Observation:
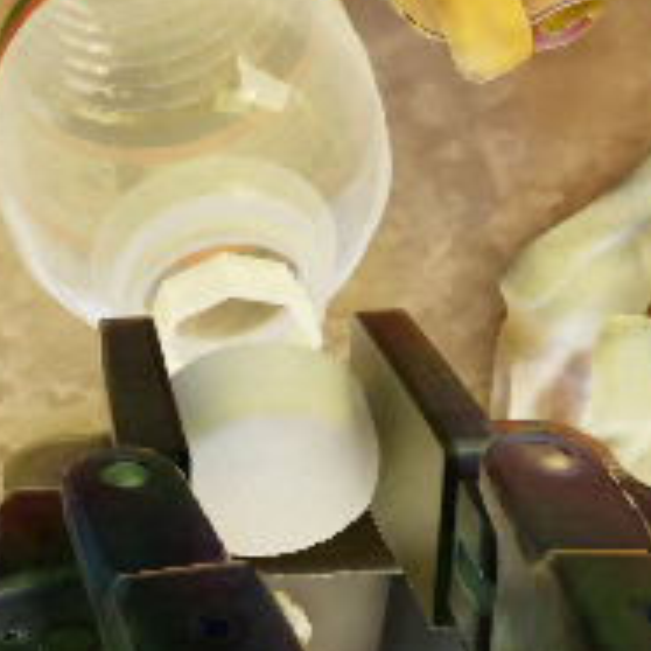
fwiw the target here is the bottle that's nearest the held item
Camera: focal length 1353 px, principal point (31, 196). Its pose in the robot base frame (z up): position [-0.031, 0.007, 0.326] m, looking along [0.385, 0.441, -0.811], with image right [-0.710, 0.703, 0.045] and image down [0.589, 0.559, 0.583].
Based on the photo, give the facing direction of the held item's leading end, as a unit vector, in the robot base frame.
[-0.03, 0.00, -1.00]
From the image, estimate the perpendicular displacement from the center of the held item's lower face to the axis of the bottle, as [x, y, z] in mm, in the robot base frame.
[0.1, 0.1, 0.0]
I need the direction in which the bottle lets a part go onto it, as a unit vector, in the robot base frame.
[0.00, 0.00, -1.00]
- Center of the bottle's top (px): (236, 352)
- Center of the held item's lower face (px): (254, 421)
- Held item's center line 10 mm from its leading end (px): (267, 483)
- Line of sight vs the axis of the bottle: 44°
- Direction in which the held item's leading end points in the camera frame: [-0.02, -0.60, 0.80]
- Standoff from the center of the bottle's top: 13.0 mm
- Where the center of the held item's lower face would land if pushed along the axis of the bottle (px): (236, 352)
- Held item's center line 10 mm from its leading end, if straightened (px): (269, 481)
